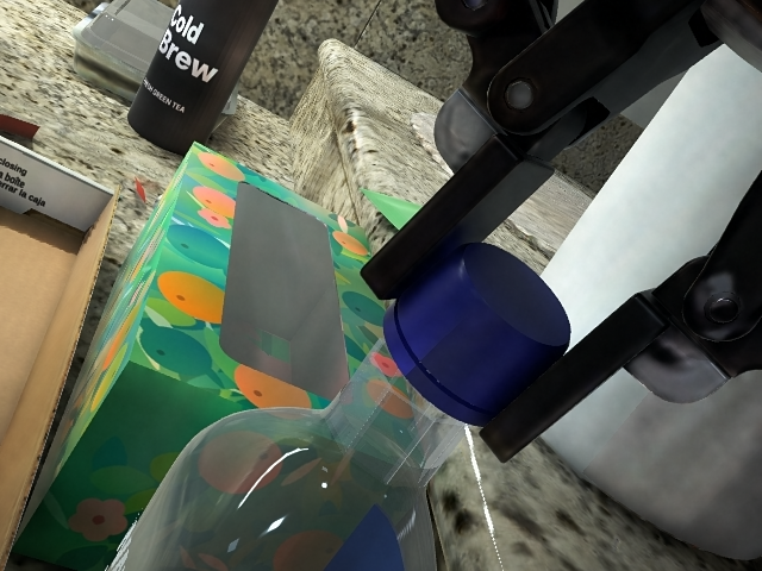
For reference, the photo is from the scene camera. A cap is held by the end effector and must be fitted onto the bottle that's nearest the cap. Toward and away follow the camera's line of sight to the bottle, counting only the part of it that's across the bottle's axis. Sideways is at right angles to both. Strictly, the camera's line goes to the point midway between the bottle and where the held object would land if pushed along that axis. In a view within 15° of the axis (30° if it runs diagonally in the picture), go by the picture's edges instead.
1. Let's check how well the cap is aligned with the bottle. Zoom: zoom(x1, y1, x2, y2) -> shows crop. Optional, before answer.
zoom(270, 200, 570, 500)
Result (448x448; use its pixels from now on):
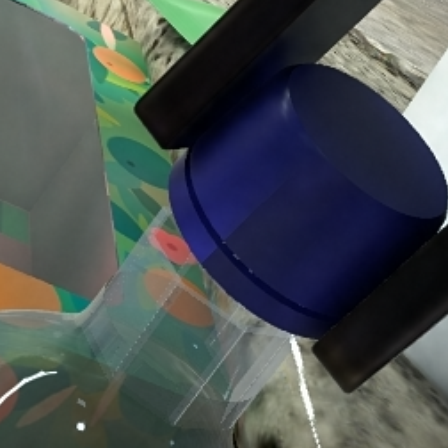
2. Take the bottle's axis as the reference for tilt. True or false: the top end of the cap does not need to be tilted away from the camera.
False
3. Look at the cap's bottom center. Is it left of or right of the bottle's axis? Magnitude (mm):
right, 1.4 mm
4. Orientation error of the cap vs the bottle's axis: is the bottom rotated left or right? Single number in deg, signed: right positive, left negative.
-7
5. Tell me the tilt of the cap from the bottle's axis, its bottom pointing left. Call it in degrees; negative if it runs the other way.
7
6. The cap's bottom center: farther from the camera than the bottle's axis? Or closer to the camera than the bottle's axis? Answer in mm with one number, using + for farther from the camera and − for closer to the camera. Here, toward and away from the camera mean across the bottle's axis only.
1.8
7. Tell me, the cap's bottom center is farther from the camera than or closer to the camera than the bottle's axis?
farther
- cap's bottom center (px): (263, 243)
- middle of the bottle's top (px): (229, 270)
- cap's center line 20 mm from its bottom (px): (361, 145)
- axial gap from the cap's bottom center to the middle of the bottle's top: 5.3 mm
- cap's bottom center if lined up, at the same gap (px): (251, 240)
